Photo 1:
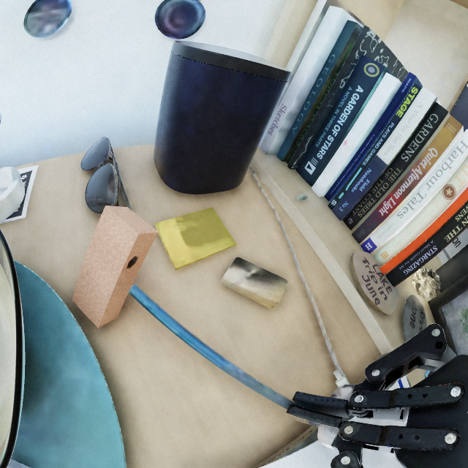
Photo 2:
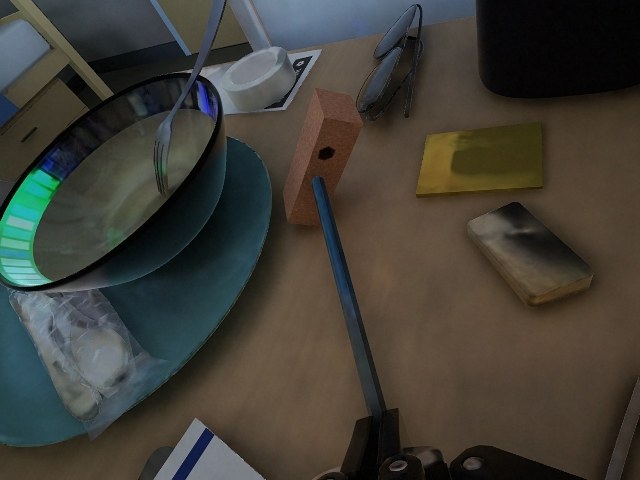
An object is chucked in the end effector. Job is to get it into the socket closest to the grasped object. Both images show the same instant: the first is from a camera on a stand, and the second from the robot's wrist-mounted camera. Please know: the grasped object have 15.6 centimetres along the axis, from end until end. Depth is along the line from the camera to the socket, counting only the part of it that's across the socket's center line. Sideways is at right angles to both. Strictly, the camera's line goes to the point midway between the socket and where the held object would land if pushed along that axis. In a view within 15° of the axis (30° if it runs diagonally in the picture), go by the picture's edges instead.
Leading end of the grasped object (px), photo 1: [132, 287]
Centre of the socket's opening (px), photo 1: [132, 262]
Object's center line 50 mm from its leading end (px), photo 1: [194, 341]
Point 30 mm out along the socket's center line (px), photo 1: [168, 292]
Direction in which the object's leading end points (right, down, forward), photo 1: [-0.77, -0.63, 0.06]
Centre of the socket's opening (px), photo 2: [326, 153]
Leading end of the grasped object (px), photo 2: [316, 179]
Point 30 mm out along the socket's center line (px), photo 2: [336, 188]
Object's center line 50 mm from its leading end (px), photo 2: [335, 253]
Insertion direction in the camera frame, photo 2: [-0.17, -0.74, 0.65]
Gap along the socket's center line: 9.1 mm
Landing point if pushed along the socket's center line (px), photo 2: [314, 169]
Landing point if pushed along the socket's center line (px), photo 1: [122, 278]
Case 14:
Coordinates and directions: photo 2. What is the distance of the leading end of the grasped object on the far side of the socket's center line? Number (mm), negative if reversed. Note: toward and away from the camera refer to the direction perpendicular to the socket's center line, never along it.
9.0
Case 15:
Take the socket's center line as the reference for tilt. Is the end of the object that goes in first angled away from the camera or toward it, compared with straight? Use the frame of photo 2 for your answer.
toward
